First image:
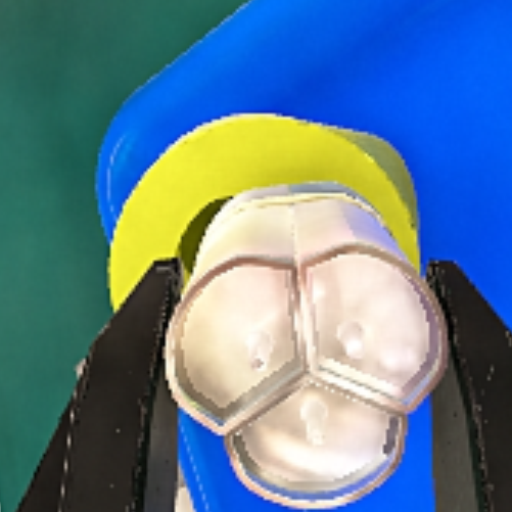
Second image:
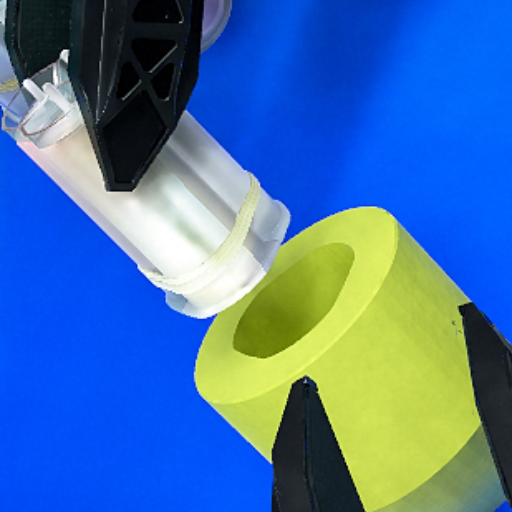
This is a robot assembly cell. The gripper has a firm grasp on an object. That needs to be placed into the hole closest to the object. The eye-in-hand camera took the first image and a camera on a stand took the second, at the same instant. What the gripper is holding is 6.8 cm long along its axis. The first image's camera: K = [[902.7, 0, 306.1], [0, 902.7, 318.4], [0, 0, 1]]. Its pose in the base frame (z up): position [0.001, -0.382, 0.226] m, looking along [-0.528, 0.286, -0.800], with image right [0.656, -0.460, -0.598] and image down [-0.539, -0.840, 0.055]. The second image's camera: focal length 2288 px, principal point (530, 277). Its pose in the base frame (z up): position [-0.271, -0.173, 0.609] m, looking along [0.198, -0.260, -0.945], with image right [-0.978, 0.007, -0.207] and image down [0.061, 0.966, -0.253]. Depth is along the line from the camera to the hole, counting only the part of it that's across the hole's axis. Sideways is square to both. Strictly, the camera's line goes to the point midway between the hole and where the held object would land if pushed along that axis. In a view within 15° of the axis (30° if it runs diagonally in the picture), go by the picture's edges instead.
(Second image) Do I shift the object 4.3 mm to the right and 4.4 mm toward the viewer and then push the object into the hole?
Not yet. Tilt the object's tail end 4° away from the viewer, pivoting on its leading end. Then make that move, and push it straight in.
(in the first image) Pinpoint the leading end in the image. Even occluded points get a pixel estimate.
(298, 276)
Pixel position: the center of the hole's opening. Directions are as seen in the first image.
(267, 277)
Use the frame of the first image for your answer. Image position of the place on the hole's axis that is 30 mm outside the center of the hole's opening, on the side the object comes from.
(277, 310)
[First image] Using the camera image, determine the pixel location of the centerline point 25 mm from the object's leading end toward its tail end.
(301, 304)
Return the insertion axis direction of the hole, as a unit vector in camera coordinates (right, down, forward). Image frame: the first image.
[-0.10, -0.24, 0.97]
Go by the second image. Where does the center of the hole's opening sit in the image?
(293, 301)
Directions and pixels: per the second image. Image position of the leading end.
(230, 261)
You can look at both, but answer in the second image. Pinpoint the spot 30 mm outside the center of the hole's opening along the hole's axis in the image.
(215, 220)
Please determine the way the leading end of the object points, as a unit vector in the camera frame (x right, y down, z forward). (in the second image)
[0.56, 0.64, 0.52]
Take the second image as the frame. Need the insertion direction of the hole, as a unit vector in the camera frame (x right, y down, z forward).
[0.59, 0.66, 0.46]
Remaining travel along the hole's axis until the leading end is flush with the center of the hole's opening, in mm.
17.7 mm
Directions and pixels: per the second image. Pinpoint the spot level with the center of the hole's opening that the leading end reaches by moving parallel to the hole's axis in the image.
(276, 308)
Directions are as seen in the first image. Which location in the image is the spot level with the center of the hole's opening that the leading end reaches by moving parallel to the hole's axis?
(291, 260)
